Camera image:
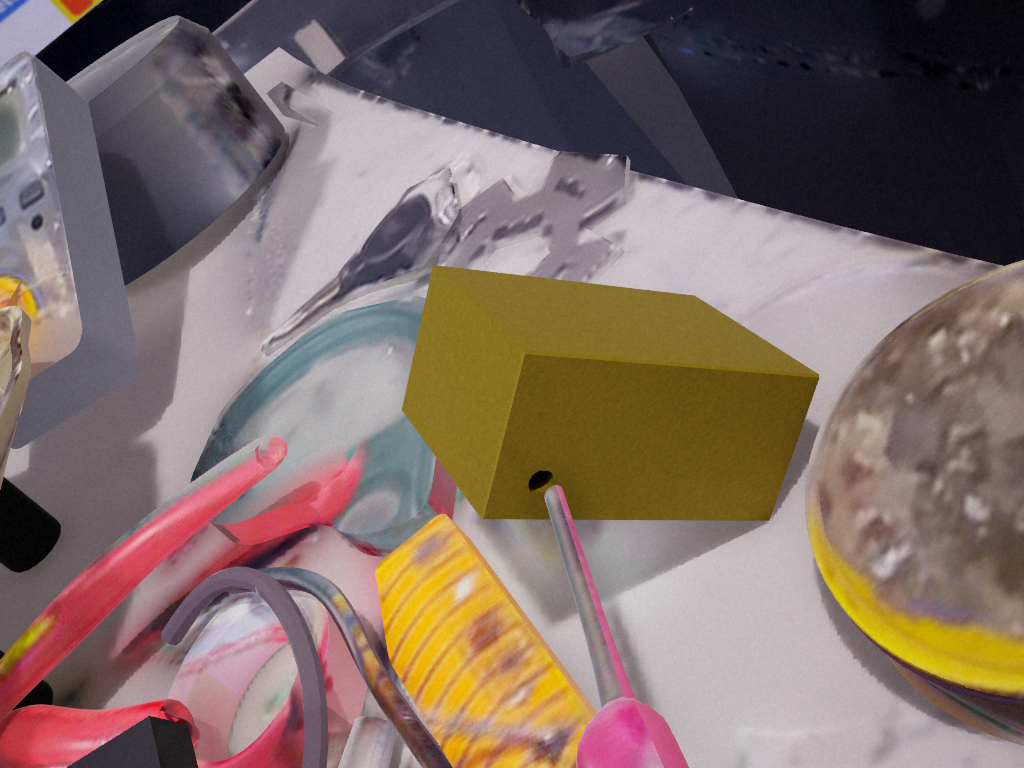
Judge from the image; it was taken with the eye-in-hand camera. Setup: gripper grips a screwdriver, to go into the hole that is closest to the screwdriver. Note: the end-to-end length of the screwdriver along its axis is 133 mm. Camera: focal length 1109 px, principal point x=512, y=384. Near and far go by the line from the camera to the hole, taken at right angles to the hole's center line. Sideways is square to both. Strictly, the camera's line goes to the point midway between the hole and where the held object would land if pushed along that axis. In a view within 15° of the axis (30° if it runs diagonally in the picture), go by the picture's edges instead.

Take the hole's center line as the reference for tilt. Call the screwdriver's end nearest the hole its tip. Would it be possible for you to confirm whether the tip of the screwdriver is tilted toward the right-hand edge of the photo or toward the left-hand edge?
It is tilted toward the right-hand edge.
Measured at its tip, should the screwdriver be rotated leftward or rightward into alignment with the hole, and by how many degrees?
Leftward, 13°
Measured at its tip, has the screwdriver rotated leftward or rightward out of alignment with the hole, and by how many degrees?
Rightward, 13°
